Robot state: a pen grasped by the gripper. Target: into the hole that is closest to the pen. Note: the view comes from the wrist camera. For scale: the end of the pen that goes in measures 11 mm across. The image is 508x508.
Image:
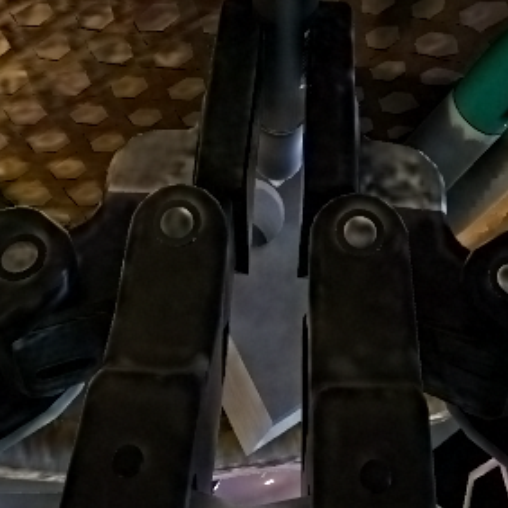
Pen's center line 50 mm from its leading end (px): [280, 101]
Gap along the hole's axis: 9.9 mm
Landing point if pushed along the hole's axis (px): [271, 194]
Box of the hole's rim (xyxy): [216, 178, 284, 248]
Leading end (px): [276, 180]

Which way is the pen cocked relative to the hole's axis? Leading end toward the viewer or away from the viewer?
Away

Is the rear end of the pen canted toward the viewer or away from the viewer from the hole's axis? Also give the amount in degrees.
Toward, 3.3 degrees

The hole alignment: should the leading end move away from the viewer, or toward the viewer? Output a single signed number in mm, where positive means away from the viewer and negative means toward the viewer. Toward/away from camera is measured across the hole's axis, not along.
-5.6

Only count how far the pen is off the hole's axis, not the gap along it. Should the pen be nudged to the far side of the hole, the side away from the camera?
No
